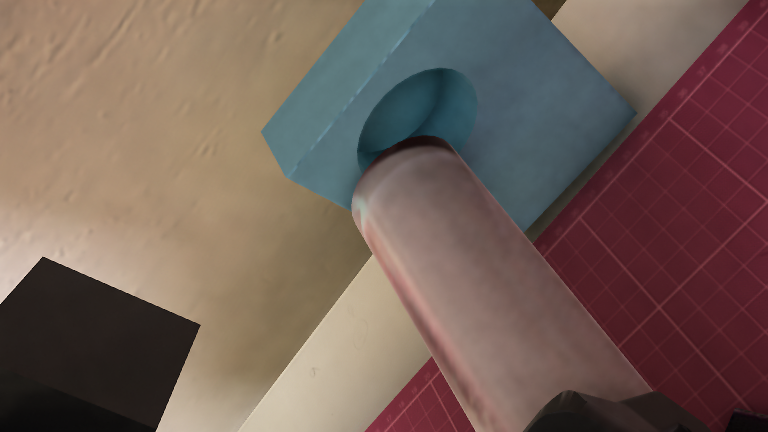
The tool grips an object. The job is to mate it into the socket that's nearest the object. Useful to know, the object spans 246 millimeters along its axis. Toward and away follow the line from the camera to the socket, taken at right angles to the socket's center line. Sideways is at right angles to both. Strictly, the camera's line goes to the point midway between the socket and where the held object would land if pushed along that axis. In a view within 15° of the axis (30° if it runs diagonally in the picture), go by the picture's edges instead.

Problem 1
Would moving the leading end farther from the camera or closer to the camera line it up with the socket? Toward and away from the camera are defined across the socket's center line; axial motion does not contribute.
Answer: closer

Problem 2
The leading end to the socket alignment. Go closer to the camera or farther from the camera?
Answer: closer

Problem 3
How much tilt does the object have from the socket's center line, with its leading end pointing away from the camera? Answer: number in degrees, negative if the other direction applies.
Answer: +2

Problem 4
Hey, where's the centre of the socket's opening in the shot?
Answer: [418, 132]

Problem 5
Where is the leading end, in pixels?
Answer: [405, 188]

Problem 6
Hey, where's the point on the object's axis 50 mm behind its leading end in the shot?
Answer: [469, 279]

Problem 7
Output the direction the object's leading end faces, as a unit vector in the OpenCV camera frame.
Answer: [-0.36, -0.58, 0.73]

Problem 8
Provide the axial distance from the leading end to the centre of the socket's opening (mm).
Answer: 1.0 mm

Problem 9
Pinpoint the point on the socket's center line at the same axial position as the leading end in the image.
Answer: [419, 133]
